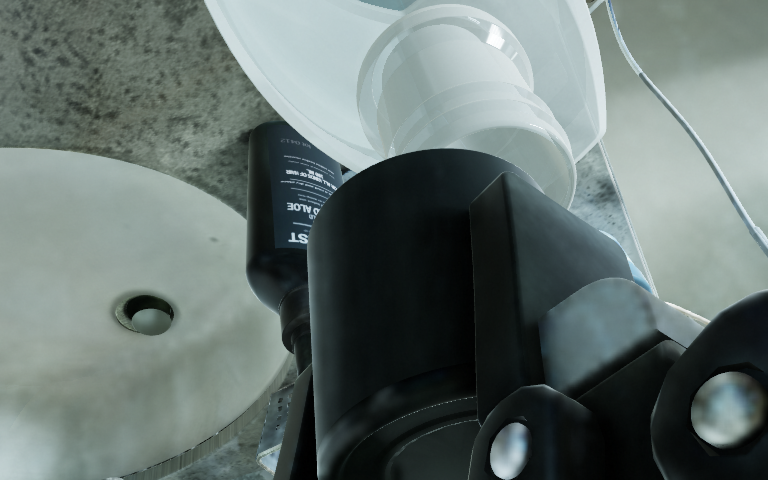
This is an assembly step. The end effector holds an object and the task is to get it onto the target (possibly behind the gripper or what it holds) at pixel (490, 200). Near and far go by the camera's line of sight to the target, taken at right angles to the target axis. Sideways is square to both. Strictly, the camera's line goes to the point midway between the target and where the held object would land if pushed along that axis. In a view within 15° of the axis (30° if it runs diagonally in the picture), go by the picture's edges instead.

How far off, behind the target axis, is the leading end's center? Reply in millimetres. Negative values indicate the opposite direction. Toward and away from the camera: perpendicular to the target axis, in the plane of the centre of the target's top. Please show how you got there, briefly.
Leading end at [429, 245], target at [490, 200]
Gap along the axis ≈ 15.6 mm
Pushed straight on, it lands at [412, 190]
Its miss has a component of 37.2 px toward the viewer
Scale that way ≈ 4.14 px/mm
Offset = 37.2 / 4.14 = 9.0 mm
Answer: -9.0
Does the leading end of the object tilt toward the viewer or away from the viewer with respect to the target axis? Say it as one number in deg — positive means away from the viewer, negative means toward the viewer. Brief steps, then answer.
Leading end at [429, 245]
30 mm back along its center line: [460, 400]
If it were straight, that would be at [475, 386]
The difference has a component of 8.6 px away from the viewer
At about 4.41 px/mm, that's 8.6 / 4.41 = 2.0 mm
Its tail end leans asin(2.0 / 30) = 4° that way, so its leading end points toward the viewer
Answer: -4
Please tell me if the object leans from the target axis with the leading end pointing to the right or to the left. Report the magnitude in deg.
right, 5°
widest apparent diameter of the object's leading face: 248 px
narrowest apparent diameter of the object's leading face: 171 px
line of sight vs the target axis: 41°
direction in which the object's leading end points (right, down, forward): [-0.10, -0.71, 0.70]
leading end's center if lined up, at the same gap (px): [514, 253]
